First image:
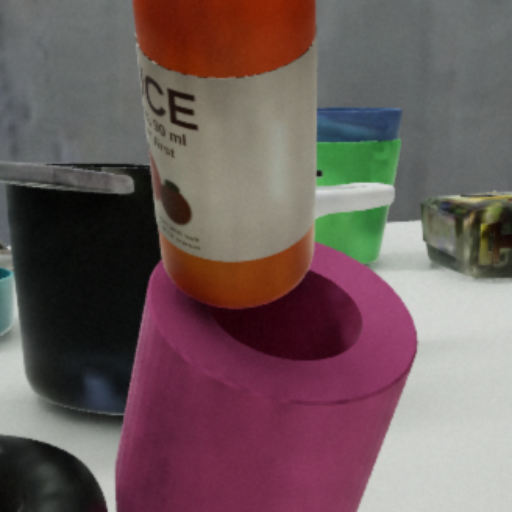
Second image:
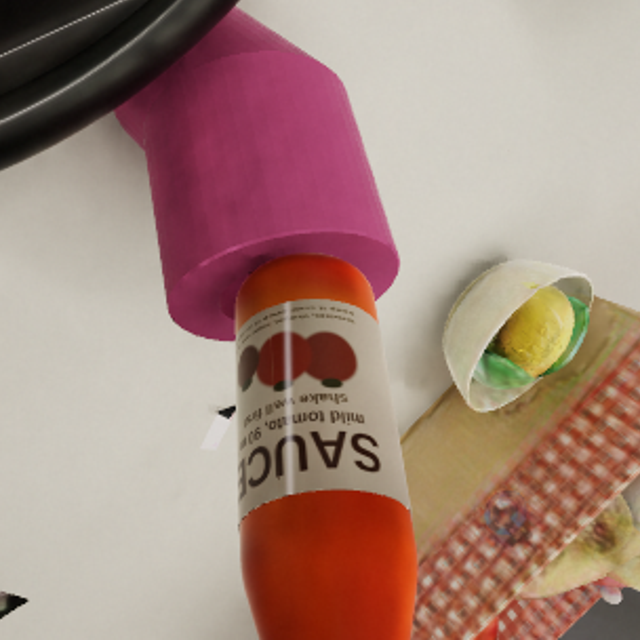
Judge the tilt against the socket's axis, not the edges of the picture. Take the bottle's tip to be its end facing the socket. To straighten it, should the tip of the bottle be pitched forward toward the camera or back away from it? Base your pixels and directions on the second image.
The tip should be pitched forward toward the camera.
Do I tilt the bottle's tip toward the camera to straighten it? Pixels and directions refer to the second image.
Yes.
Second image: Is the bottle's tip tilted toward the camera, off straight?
No.
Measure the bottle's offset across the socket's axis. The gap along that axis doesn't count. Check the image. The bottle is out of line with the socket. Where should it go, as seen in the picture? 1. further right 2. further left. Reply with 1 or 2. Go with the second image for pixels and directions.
2
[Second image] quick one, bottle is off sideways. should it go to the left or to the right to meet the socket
to the left
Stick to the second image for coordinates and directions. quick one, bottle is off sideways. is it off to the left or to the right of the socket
to the right
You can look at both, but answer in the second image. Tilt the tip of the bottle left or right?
Left
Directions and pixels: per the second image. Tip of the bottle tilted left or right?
Right
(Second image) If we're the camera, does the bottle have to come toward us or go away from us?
away from us
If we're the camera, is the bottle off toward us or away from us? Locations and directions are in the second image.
toward us
